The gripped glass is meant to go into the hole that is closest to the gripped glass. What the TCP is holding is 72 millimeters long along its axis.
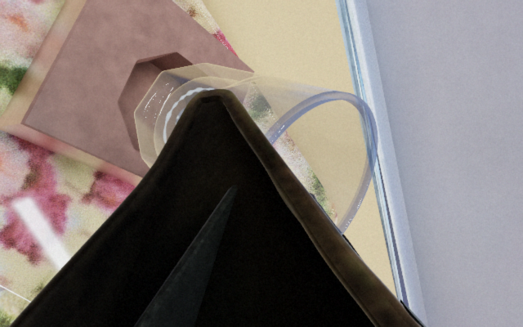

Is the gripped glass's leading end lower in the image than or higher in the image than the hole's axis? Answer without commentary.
Lower
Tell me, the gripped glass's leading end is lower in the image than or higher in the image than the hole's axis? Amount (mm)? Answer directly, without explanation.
5 mm lower
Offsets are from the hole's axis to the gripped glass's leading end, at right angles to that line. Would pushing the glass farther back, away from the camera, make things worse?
No
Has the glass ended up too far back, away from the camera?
No
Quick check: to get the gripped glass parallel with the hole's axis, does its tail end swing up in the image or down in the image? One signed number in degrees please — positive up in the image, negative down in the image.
21
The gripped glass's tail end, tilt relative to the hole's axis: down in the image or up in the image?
Down
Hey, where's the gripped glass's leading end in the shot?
(186, 119)
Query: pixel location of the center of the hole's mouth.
(174, 109)
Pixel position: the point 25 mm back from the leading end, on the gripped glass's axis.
(221, 140)
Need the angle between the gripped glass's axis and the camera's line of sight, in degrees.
37
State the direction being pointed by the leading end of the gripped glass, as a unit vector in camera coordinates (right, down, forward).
[-0.66, -0.40, 0.64]
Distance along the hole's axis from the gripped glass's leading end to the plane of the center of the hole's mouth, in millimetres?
25 mm
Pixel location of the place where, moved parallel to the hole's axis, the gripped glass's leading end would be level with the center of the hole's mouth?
(157, 121)
